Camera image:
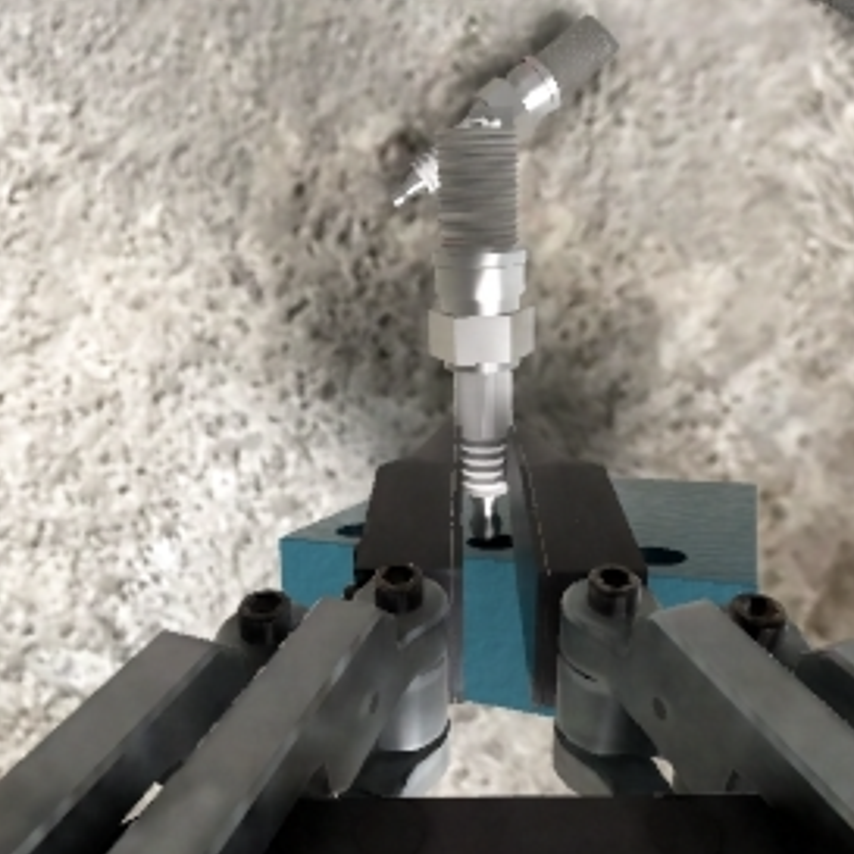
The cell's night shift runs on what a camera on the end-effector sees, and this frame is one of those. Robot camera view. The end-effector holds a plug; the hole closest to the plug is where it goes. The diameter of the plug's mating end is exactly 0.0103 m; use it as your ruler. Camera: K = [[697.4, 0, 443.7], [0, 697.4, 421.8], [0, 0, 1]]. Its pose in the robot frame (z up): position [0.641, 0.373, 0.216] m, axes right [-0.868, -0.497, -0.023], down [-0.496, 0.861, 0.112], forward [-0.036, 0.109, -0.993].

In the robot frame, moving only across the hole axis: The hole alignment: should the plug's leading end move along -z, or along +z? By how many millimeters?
0 mm
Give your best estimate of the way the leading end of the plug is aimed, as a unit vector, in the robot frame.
[-0.52, 0.83, -0.22]
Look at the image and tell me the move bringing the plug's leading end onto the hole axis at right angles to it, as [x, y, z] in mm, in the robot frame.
[-1.4, -0.8, 0.0]
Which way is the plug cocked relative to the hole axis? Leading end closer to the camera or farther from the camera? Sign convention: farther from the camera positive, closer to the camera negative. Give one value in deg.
13
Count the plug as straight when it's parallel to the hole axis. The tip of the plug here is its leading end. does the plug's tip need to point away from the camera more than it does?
no
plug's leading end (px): (486, 532)
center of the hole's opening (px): (494, 541)
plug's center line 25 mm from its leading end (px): (483, 411)
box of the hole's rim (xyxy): [466, 534, 523, 550]
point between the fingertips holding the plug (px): (482, 430)
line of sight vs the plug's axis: 62°
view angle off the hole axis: 74°
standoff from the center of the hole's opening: 2 mm
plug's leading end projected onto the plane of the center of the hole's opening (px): (486, 541)
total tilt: 13°
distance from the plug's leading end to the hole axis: 2 mm
